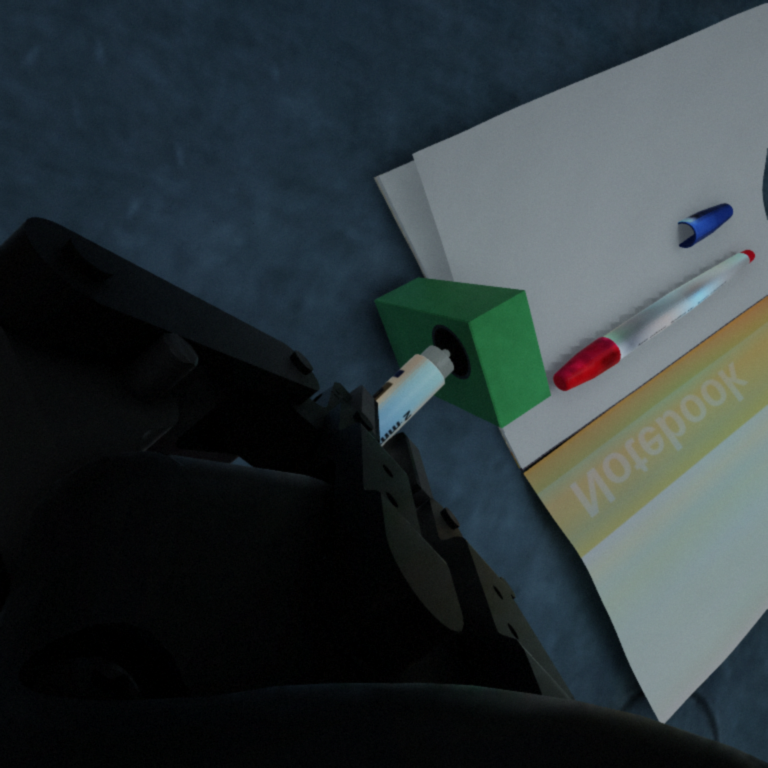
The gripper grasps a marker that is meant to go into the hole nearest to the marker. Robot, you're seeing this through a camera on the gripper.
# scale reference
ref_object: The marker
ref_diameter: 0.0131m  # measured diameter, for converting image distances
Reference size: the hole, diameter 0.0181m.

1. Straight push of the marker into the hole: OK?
No. Swing the marker's back end 13° toward the top of the picture and 3° toward the viewer, pivoting on its leading end. Move the marker 7.6 mm away from the viewer. Then slide it straight in.
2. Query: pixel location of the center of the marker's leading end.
(448, 351)
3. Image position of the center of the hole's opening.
(450, 352)
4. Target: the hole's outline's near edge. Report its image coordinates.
(461, 346)
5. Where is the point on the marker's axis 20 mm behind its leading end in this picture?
(405, 393)
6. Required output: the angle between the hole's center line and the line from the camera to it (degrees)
65
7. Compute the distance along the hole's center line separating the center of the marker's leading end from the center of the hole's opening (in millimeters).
4.1
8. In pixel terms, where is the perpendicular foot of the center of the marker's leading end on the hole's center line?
(441, 358)
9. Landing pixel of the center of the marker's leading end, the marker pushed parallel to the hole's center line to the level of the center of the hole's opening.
(458, 345)
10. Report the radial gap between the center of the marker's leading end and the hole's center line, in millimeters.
7.7
